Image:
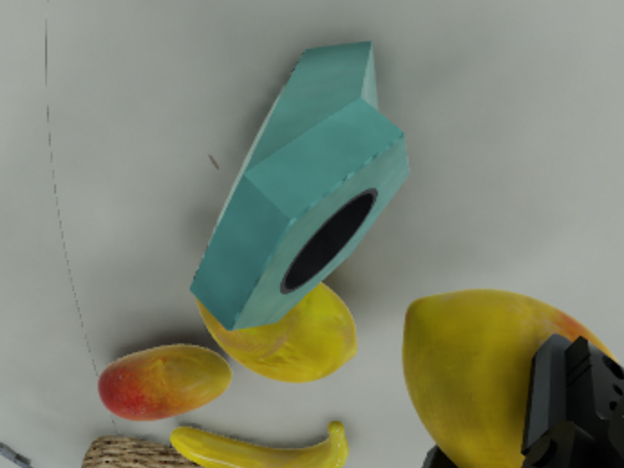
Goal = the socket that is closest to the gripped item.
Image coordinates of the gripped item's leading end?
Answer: (410, 304)
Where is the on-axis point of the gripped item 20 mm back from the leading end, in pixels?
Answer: (465, 352)
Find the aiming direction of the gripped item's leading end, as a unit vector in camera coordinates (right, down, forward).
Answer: [-0.75, -0.62, 0.24]
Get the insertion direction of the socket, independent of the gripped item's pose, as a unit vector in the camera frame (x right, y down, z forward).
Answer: [-0.75, -0.65, 0.10]
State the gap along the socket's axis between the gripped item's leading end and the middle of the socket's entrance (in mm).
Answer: 28.3 mm
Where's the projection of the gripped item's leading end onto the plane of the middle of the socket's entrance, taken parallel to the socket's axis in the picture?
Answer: (335, 236)
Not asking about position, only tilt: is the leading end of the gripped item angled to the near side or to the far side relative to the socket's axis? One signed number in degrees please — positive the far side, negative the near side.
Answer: 9
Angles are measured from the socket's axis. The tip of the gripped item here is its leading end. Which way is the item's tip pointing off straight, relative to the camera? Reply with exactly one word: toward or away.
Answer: away
